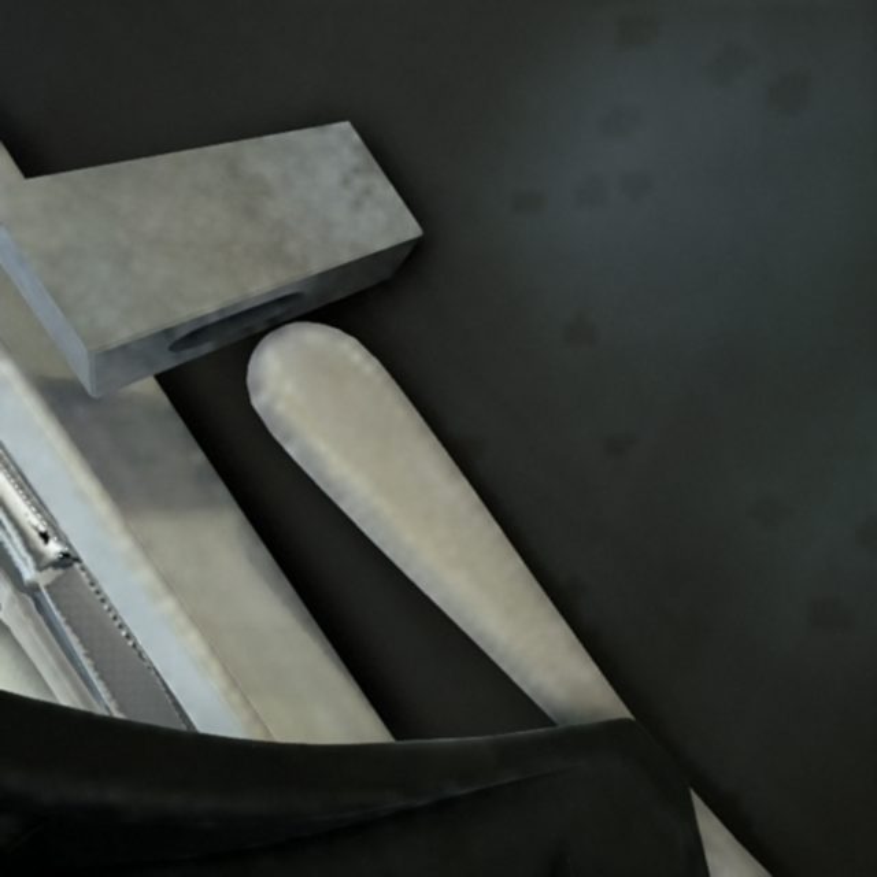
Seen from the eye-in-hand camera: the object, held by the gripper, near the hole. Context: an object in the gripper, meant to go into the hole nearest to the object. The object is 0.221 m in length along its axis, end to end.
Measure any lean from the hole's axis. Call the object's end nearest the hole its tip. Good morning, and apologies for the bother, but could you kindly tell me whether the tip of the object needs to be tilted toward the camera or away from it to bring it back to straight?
Toward
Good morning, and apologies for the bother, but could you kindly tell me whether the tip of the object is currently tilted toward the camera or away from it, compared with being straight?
Away
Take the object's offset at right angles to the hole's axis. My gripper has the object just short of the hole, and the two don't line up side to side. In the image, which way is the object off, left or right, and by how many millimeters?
Right, 3 mm
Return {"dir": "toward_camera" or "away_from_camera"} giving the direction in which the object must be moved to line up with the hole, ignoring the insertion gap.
{"dir": "toward_camera"}
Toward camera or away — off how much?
4 mm away from the camera.
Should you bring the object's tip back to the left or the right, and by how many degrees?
The right, 6°
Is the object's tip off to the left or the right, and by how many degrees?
The left, 6°
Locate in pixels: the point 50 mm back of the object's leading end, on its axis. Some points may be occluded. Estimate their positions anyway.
(493, 591)
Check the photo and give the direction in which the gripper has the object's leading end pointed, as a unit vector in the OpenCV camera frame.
[-0.64, -0.76, 0.02]
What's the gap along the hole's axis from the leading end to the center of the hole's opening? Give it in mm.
2 mm
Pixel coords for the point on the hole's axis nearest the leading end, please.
(252, 333)
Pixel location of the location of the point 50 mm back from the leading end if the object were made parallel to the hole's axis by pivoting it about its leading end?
(464, 611)
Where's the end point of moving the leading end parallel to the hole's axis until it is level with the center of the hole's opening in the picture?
(266, 318)
